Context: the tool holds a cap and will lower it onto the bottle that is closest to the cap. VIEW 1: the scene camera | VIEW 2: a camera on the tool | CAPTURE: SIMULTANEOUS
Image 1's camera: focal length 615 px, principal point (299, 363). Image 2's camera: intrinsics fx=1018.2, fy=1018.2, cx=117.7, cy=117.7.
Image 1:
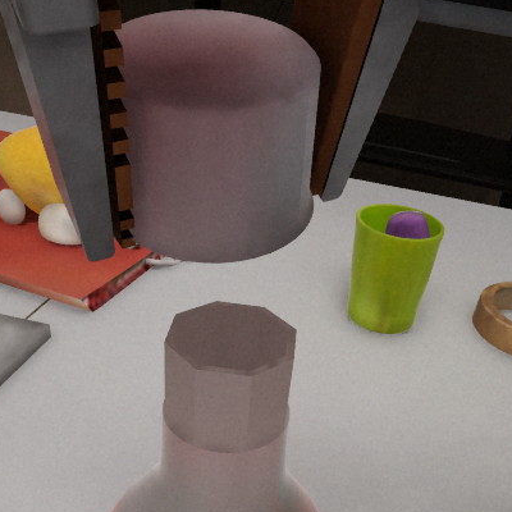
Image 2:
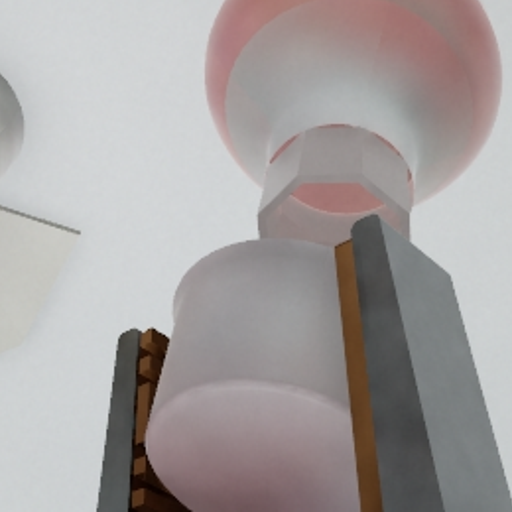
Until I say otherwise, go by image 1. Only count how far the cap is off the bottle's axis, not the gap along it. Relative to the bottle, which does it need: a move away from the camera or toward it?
toward
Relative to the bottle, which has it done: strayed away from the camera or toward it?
away
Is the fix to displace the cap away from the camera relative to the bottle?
No
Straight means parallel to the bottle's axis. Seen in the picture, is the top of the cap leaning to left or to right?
left
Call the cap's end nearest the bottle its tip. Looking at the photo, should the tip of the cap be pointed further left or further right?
It should be pointed further left.
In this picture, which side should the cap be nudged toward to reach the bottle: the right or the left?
It should be nudged toward the right.
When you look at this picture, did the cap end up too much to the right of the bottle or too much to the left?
left
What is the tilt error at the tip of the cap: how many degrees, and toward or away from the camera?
13° away from the camera
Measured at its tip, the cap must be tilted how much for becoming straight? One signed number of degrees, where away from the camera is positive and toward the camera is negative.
-13°
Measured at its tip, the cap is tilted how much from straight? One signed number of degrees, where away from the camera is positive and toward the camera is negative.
+13°
